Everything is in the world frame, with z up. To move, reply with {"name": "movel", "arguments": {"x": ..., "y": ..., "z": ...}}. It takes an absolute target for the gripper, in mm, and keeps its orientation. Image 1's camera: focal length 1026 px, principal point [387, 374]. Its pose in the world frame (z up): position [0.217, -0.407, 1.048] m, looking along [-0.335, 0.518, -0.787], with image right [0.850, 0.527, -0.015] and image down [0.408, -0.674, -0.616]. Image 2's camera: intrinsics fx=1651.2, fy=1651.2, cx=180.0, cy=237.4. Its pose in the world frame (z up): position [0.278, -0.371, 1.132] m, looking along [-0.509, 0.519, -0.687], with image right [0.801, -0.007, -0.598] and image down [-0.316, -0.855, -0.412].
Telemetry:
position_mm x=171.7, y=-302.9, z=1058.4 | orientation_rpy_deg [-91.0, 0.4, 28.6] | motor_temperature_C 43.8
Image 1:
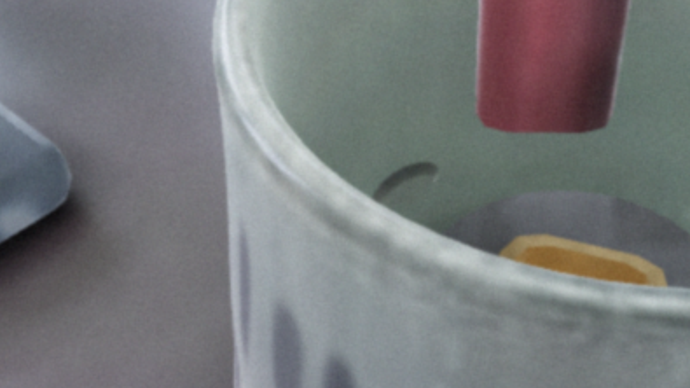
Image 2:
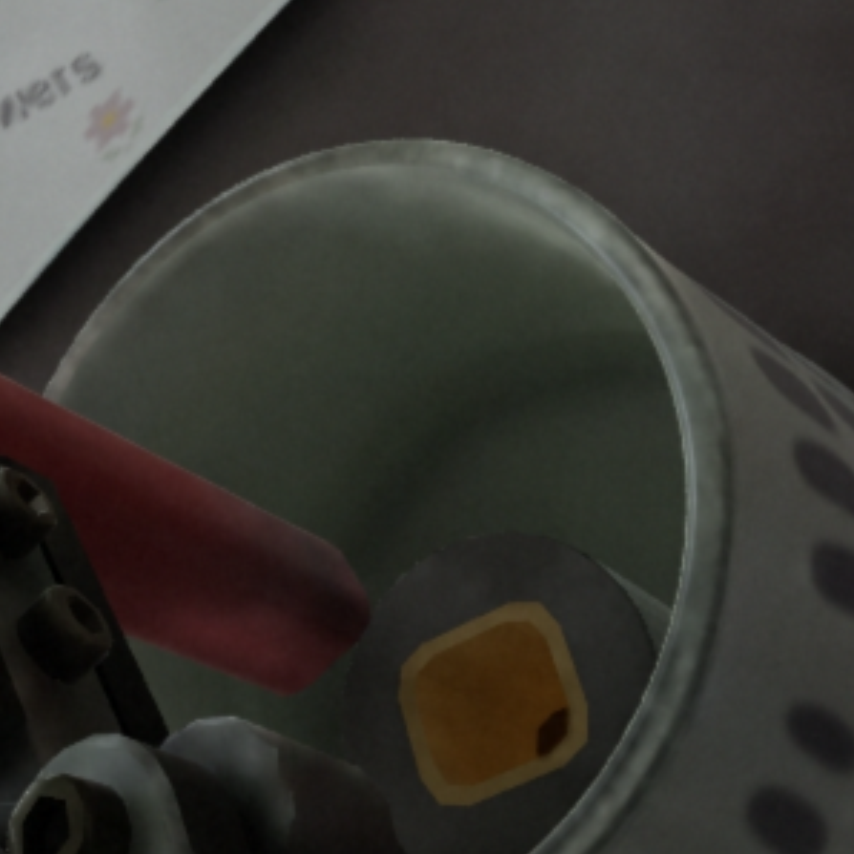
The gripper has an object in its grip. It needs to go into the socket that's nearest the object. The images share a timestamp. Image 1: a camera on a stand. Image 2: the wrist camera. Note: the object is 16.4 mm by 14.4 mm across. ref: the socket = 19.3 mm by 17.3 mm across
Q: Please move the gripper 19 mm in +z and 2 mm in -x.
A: {"name": "movel", "arguments": {"x": 169.7, "y": -302.9, "z": 1077.4}}

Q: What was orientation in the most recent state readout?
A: [-91.0, 0.4, 28.6]
